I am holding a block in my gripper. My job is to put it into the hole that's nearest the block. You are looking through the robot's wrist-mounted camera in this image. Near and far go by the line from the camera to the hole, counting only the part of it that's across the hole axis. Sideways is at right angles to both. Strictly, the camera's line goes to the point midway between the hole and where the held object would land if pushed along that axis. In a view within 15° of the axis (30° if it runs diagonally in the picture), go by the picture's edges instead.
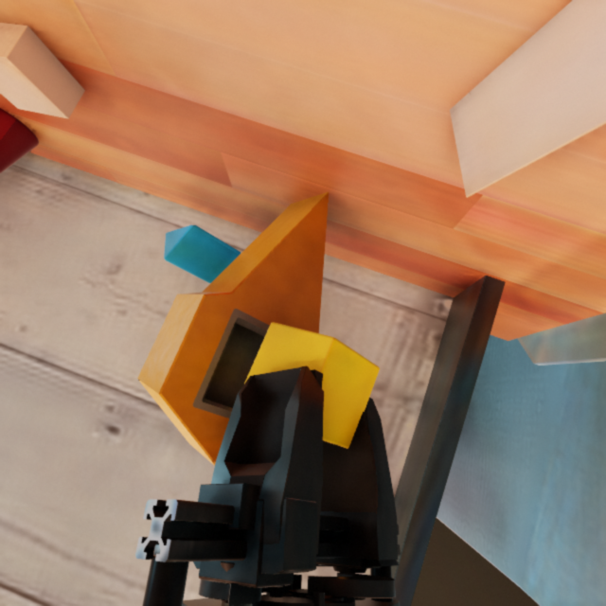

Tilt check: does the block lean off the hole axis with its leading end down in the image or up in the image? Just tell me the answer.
up

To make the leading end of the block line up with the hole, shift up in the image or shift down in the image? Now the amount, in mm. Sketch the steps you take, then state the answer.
Leading end at [281, 373], hole at [256, 373]
Gap along the axis ≈ 17.0 mm
Pushed straight in, it lands at [258, 366]
Its miss has a component of 7.2 px up in the image
Scale that way ≈ 2.58 px/mm
Offset = 7.2 / 2.58 = 2.8 mm
Answer: down, 2.8 mm

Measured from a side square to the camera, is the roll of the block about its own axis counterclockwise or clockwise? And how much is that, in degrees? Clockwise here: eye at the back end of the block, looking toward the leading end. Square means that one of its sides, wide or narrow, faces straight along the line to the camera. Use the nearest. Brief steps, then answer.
Across its leading end, its midline runs from [264, 411] to [296, 336]
Square to the camera, that would run from [266, 411] to [295, 335]
So it's rolled about 3° clockwise
Answer: clockwise, 3°

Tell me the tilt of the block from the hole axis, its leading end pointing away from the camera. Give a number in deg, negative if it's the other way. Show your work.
If it were straight, the block would be seen about 34° from end-on
It's seen about 46° from end-on
Its back end leans 46 - 34 = 12° away from the camera, so its leading end points towards the camera
Answer: -12

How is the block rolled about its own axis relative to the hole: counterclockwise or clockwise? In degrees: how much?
clockwise, 1°

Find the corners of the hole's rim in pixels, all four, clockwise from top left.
[237, 316], [303, 348], [273, 425], [201, 401]

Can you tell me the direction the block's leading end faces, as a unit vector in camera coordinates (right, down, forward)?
[-0.71, -0.13, 0.69]

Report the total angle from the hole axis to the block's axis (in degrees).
12°
